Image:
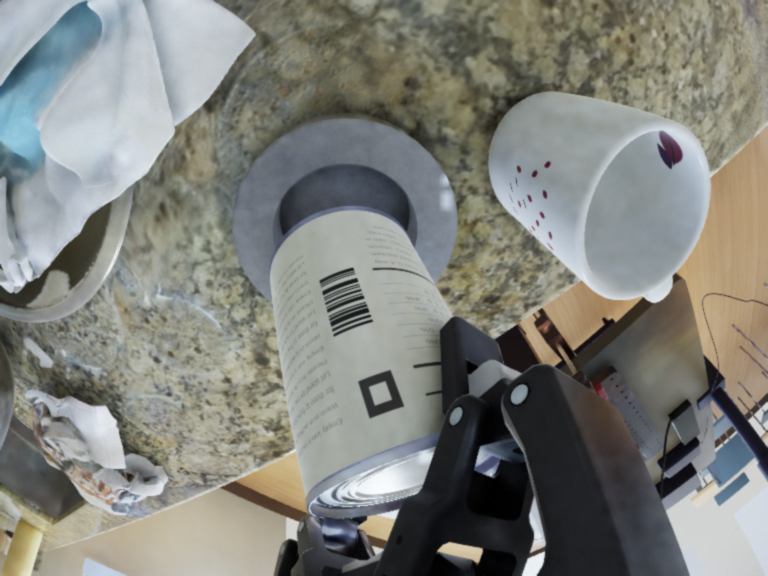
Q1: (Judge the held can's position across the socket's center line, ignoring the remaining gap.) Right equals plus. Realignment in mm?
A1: 2.2 mm
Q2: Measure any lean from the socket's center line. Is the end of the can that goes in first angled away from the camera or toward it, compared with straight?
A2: toward
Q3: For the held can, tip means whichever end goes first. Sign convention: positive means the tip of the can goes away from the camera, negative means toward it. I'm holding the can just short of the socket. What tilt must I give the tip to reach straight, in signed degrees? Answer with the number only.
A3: 12
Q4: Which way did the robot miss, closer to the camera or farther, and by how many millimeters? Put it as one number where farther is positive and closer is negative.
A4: +9.6 mm
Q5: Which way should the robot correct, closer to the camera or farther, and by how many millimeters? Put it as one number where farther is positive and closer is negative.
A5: -9.6 mm
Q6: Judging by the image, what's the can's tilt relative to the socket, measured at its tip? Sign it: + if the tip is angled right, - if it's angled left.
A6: -11°
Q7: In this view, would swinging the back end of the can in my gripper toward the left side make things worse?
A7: No
